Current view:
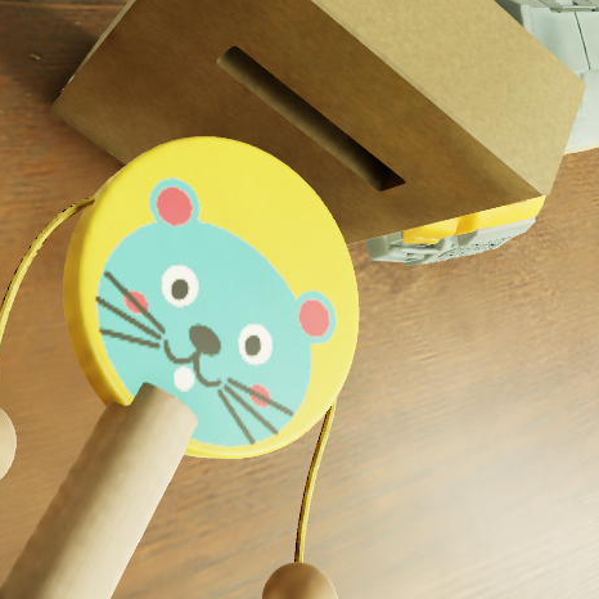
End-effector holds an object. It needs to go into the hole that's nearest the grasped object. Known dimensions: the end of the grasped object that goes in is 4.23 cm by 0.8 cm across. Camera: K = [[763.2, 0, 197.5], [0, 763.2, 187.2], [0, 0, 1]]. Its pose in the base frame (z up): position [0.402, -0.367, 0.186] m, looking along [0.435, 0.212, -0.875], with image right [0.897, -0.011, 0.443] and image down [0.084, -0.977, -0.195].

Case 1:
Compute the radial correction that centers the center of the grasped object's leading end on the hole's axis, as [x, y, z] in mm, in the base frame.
[0.8, -0.5, -2.2]
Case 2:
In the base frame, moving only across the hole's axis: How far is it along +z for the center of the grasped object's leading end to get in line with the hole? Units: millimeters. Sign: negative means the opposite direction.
-2.2
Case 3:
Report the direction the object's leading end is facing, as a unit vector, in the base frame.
[0.56, 0.82, -0.09]
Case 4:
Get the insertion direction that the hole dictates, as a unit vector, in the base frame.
[0.52, 0.85, 0.00]
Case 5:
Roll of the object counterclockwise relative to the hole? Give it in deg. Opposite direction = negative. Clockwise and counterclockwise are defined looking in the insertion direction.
-1
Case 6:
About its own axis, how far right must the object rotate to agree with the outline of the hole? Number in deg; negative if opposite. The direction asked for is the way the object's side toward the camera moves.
-1
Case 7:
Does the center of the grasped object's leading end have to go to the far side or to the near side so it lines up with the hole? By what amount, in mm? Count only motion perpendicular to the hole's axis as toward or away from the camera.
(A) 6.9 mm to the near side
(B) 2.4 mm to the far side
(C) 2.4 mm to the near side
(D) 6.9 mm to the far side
B
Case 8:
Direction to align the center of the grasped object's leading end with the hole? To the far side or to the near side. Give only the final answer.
Far side
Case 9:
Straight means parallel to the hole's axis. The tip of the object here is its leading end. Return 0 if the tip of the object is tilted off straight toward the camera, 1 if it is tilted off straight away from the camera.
1
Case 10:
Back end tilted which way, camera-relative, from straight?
Toward the camera.
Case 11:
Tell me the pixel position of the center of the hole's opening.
[311, 122]
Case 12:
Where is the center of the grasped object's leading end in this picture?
[283, 176]
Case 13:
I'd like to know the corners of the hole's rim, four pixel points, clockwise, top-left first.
[213, 61], [234, 44], [407, 182], [379, 192]
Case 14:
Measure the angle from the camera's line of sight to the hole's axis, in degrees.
58
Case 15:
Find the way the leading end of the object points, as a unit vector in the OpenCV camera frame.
[0.45, -0.74, 0.50]
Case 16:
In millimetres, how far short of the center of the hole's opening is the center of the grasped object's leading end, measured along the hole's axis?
14.3 mm
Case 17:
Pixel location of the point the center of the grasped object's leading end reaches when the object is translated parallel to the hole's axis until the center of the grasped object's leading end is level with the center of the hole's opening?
[314, 116]
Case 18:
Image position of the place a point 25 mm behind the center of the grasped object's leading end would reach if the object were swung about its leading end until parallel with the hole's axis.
[221, 294]
